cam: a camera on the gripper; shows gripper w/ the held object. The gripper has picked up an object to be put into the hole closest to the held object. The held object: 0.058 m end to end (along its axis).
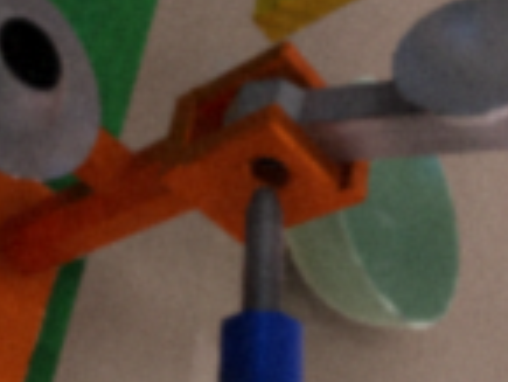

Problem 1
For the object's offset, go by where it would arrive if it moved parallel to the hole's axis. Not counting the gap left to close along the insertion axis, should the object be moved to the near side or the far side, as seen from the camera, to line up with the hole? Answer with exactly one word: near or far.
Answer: far
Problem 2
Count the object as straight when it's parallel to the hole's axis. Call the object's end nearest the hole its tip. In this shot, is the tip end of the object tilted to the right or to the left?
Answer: It's tilted to the left.
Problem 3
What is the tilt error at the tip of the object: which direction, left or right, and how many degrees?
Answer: Left, 7.6°
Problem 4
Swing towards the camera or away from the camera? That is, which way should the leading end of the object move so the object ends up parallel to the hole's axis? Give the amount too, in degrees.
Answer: Away, 0.1 degrees
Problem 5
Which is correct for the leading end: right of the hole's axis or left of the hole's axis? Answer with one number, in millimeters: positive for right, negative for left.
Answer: 0.0
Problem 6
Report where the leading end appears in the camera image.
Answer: (264, 191)
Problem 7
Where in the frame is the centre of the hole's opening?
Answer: (268, 173)
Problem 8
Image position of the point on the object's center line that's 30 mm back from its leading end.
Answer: (260, 362)
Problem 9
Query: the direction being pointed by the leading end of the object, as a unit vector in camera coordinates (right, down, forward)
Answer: [0.02, -0.92, 0.38]
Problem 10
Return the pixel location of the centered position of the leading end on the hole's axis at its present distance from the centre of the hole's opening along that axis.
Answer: (263, 198)
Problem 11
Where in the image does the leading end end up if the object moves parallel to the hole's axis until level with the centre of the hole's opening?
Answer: (269, 166)
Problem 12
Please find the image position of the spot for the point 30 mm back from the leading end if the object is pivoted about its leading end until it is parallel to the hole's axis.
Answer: (233, 359)
